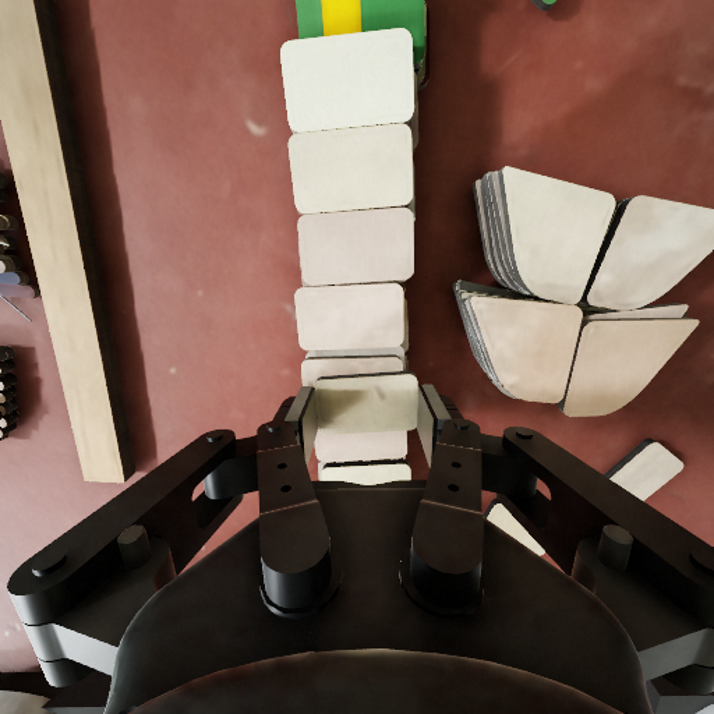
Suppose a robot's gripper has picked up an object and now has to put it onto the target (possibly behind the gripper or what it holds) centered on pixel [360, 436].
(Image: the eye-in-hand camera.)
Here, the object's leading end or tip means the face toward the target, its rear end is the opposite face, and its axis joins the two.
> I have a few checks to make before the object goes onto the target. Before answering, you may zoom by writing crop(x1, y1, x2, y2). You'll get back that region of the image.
crop(240, 310, 460, 530)
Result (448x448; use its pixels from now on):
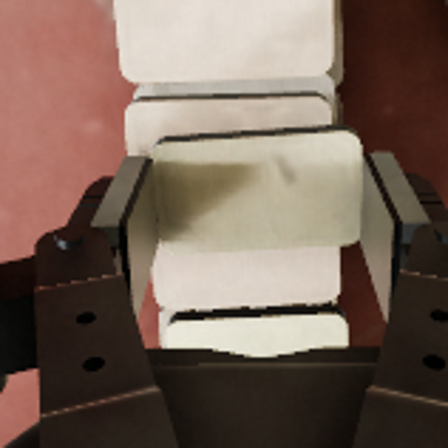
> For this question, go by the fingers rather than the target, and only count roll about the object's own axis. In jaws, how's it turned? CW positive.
-3°
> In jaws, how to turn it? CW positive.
+3°
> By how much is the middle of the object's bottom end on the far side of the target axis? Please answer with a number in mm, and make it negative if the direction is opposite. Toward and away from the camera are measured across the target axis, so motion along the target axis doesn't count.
-22.0
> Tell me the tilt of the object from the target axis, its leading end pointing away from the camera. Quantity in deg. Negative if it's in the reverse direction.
-1
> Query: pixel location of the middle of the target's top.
[245, 257]
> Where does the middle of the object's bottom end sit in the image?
[258, 186]
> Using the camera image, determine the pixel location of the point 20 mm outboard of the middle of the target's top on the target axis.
[244, 304]
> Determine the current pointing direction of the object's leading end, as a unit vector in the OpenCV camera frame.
[0.02, -0.31, 0.95]
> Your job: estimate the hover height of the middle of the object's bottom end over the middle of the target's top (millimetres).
5.3 mm
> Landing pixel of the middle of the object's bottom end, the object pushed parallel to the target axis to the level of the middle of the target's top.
[257, 177]
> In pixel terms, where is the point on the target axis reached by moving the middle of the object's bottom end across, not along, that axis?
[245, 268]
